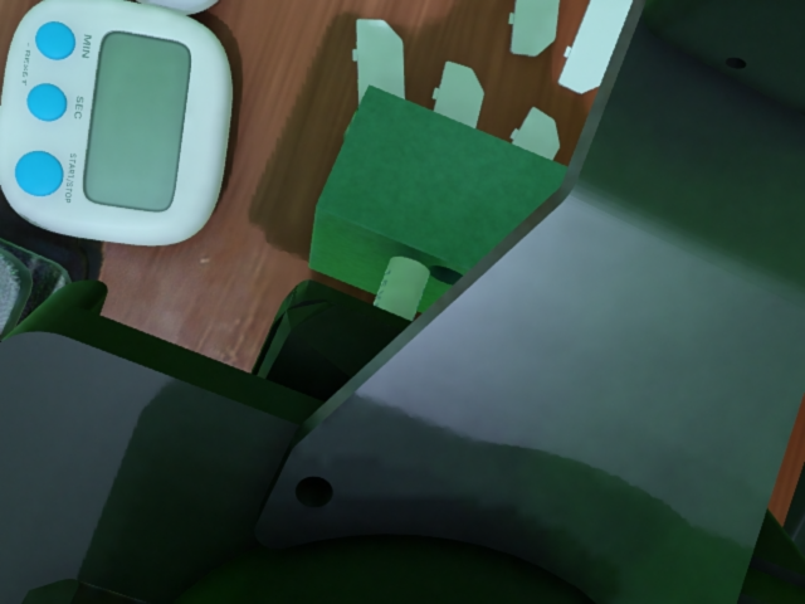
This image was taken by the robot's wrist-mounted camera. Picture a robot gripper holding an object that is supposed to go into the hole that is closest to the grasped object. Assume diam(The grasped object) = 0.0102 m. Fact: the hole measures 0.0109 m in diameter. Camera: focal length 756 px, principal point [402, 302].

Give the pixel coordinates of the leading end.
[410, 265]
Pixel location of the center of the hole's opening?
[447, 276]
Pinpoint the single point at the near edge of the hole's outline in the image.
[450, 268]
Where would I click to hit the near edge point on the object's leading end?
[412, 257]
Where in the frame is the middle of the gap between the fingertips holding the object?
[382, 342]
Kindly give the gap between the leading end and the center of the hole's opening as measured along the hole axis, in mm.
2.7 mm
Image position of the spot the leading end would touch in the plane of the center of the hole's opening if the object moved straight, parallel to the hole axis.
[414, 255]
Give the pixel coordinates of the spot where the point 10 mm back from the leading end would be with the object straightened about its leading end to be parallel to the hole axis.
[396, 301]
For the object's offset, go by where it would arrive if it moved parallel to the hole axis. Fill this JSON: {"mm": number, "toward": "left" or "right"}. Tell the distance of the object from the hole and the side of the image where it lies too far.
{"mm": 9.5, "toward": "left"}
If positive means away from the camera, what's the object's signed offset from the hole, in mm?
-5.3 mm
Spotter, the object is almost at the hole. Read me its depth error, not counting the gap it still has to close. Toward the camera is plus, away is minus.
+5.3 mm
